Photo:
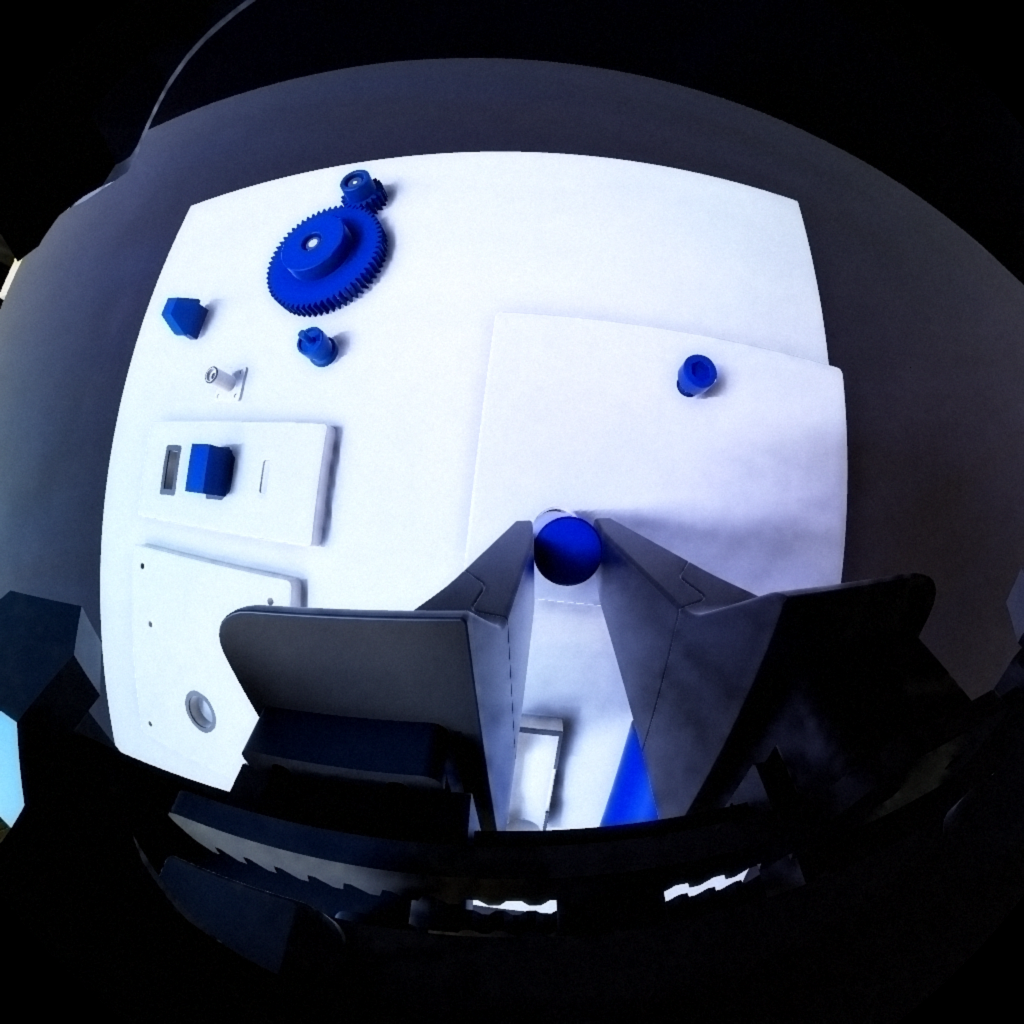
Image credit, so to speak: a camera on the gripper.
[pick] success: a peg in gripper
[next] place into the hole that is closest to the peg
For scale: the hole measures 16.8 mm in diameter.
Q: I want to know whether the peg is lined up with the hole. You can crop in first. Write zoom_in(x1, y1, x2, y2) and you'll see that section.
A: zoom_in(510, 480, 620, 590)
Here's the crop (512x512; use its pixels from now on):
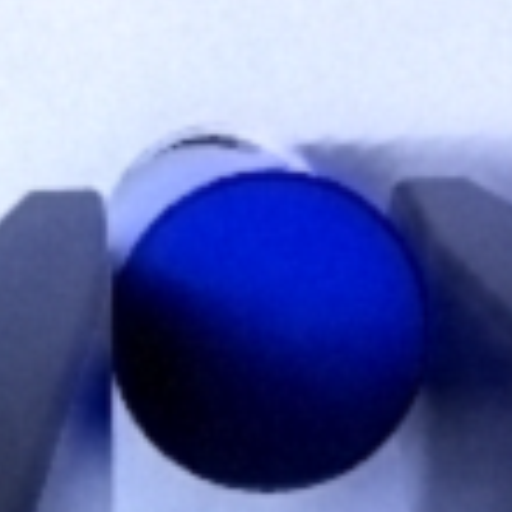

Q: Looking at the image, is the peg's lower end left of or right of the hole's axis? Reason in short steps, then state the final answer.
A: Leading end at x=200, y=255, hole at x=220, y=237
Gap along the axis ≈ 3.6 mm
Pushed straight in, it lands at x=199, y=255
Its miss has a component of 20.3 px left
Scale that way ≈ 13.52 px/mm
Offset = 20.3 / 13.52 = 1.5 mm
So: Left

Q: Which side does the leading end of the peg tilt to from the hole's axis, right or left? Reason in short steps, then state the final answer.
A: Leading end at x=200, y=255
30 mm back along its center line: x=237, y=295
If it were straight, that would be at x=210, y=253
The difference has a component of 26.7 px right
At about 17.35 px/mm, that's 26.7 / 17.35 = 1.5 mm
Its rear end leans asin(1.5 / 30) = 3° that way, so its leading end points left
So: Left

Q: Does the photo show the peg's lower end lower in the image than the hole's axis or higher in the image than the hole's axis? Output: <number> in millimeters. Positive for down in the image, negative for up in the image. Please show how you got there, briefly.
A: Leading end at x=200, y=255, hole at x=220, y=237
Gap along the axis ≈ 3.6 mm
Pushed straight in, it lands at x=199, y=255
Its miss has a component of 18.0 px down in the image
Scale that way ≈ 13.54 px/mm
Offset = 18.0 / 13.54 = 1.3 mm
So: 1.3

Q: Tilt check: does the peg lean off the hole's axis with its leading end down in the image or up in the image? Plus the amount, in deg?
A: Up, 5 degrees
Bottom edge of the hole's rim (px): x=220, y=351
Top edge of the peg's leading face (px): x=200, y=144
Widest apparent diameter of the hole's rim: 229 px
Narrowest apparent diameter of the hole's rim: 223 px
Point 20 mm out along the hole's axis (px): x=228, y=233
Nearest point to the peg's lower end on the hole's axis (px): x=221, y=236
